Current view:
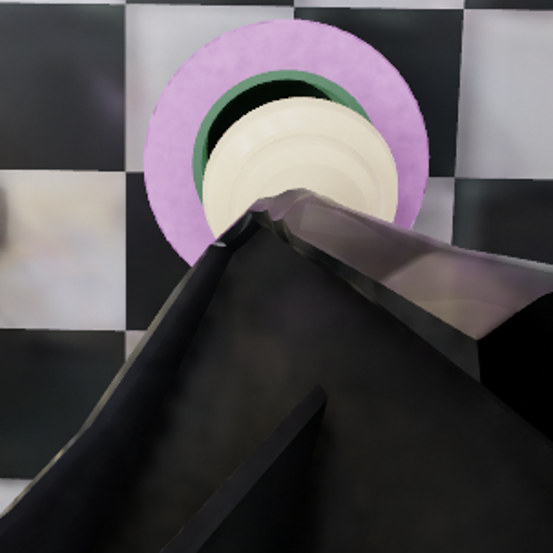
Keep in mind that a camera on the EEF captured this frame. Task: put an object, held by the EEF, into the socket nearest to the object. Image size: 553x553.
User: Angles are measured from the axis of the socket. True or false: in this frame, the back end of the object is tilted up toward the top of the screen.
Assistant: False
